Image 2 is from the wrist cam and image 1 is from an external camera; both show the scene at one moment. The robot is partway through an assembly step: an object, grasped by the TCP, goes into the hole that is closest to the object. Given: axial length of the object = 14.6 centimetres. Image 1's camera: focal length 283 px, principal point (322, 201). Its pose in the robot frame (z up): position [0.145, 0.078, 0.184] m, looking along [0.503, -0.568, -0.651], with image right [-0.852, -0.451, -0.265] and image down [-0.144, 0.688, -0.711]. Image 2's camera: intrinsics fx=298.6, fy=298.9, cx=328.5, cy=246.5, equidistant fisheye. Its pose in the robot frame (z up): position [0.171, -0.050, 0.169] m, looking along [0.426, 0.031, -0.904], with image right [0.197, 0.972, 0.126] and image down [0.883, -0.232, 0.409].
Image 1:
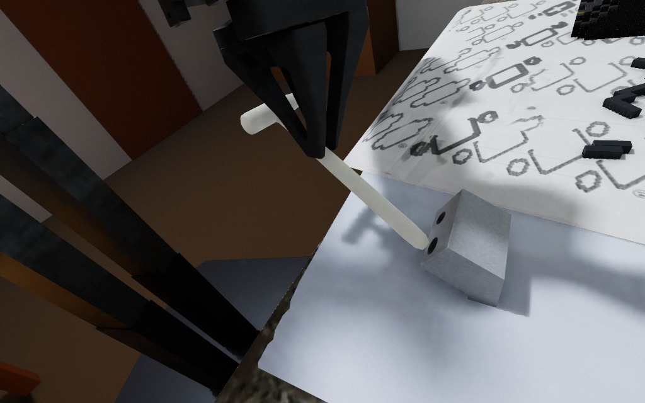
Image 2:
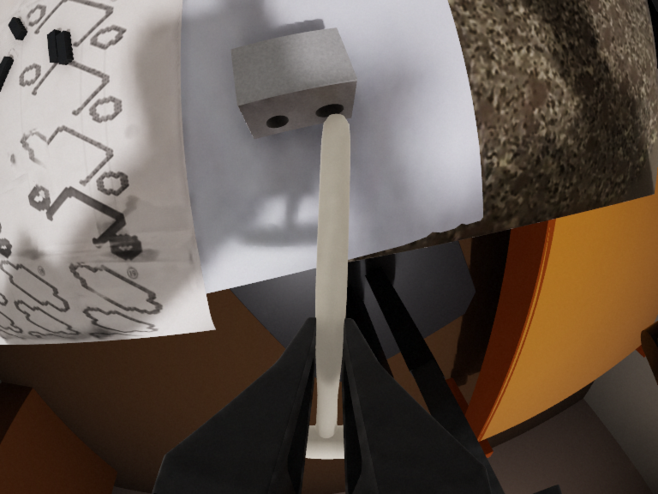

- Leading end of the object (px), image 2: (336, 116)

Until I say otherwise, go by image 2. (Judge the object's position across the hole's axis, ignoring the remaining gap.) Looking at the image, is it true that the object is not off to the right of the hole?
No
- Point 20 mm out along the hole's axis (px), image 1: (403, 229)

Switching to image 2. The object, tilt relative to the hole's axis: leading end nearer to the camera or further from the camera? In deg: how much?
Further, 3 degrees

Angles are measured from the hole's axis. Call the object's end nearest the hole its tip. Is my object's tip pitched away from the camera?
Yes.
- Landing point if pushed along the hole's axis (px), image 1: (431, 249)
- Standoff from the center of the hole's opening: 3.5 mm
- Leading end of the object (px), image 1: (425, 246)

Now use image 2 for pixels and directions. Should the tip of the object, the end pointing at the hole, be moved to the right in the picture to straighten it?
No

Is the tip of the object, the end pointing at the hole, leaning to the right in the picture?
Yes
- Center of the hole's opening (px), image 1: (432, 245)
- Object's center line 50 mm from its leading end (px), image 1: (365, 192)
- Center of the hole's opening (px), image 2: (329, 110)
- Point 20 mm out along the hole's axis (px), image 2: (341, 149)
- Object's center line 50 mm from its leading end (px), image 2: (333, 227)
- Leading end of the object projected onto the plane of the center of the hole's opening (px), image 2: (334, 110)
